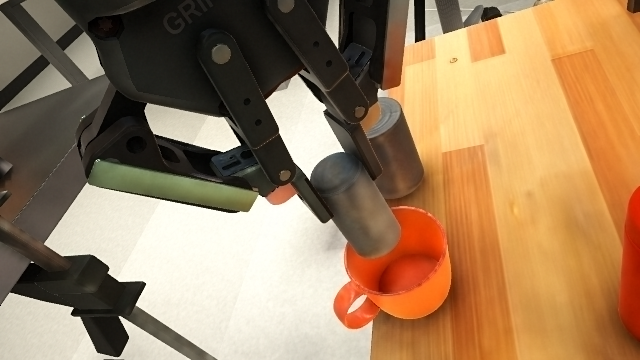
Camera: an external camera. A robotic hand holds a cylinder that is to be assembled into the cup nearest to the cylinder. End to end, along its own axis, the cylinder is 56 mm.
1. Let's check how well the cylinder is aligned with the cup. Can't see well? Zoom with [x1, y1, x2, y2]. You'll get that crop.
[290, 110, 500, 320]
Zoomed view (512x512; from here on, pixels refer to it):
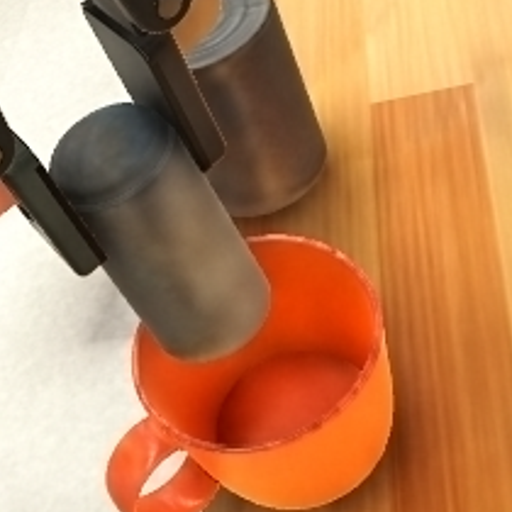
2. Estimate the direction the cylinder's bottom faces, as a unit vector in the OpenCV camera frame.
[0.46, 0.66, 0.60]
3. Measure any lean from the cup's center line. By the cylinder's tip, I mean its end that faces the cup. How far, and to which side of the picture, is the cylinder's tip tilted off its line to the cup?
3° to the right
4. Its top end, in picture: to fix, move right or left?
right
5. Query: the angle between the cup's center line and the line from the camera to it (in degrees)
38°
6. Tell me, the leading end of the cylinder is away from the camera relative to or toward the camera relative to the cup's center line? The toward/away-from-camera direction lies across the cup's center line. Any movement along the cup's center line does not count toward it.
Away
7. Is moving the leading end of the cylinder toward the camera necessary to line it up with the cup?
Yes
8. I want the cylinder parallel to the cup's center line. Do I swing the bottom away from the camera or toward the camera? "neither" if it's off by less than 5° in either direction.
neither
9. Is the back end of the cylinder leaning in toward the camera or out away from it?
away
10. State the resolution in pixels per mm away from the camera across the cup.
3.6
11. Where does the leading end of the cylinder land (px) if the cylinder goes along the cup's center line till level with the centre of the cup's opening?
(225, 334)
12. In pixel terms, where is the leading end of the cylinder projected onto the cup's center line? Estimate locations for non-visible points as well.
(237, 311)
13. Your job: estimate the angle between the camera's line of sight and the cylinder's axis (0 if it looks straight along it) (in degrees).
43°
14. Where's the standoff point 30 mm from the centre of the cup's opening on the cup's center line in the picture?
(207, 253)
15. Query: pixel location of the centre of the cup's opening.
(250, 335)
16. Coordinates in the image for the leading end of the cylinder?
(212, 310)
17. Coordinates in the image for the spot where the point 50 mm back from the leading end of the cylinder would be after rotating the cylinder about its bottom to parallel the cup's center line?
(129, 161)
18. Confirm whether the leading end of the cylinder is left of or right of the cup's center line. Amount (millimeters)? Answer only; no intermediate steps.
Left, 5 mm
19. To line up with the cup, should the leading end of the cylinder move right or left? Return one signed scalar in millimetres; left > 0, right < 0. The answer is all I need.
-5
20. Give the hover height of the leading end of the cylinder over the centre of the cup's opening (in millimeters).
9 mm
